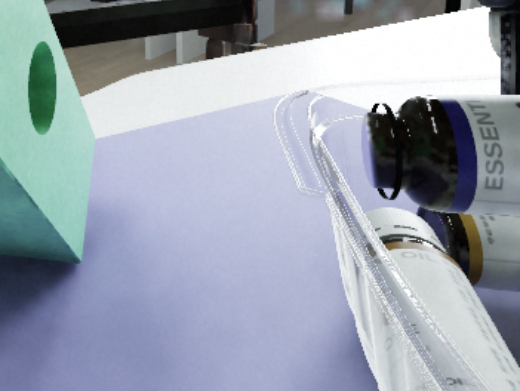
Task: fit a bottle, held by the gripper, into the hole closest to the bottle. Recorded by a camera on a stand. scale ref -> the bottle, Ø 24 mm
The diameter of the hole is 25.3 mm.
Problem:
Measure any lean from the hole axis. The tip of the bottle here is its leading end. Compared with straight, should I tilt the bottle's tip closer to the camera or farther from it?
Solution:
Closer to the camera.
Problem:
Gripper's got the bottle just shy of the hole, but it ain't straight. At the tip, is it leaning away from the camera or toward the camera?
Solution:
Away
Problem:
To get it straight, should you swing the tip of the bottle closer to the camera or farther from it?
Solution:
closer
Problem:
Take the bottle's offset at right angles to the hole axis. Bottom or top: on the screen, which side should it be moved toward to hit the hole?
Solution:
top
